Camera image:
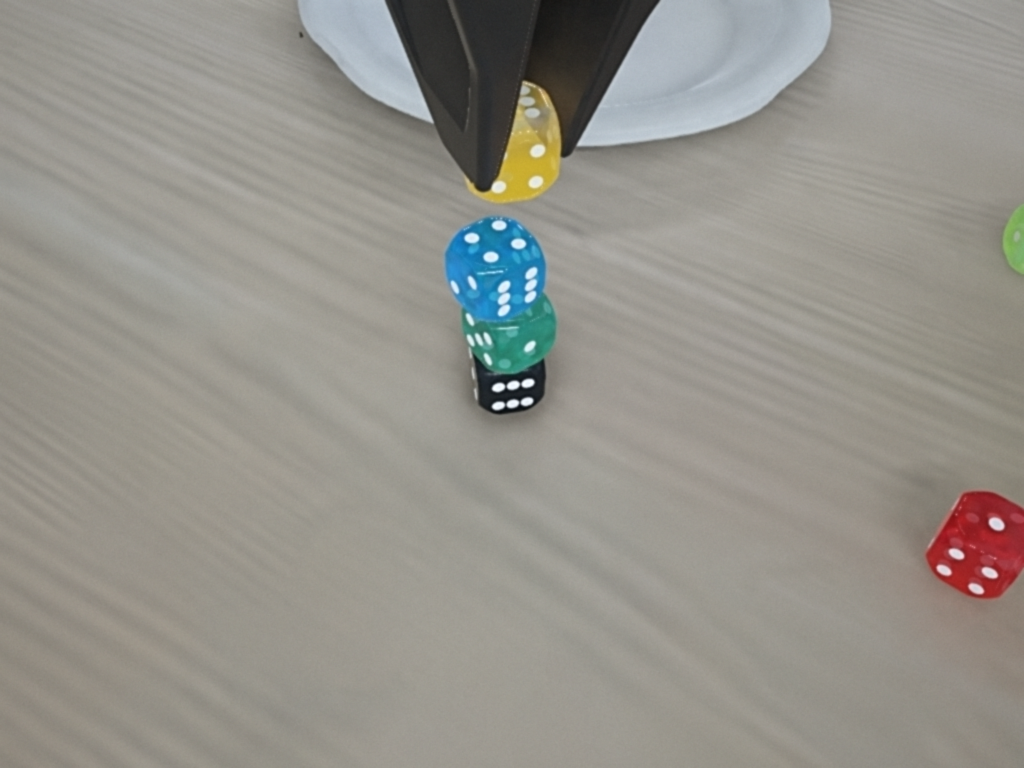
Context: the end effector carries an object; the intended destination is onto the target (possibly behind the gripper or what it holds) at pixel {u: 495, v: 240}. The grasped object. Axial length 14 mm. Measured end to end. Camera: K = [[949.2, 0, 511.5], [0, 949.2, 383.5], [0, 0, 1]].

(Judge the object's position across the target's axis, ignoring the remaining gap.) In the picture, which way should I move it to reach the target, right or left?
left
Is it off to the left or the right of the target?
right
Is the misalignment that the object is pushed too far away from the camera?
No
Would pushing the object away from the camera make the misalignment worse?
No
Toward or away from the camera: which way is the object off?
Toward the camera
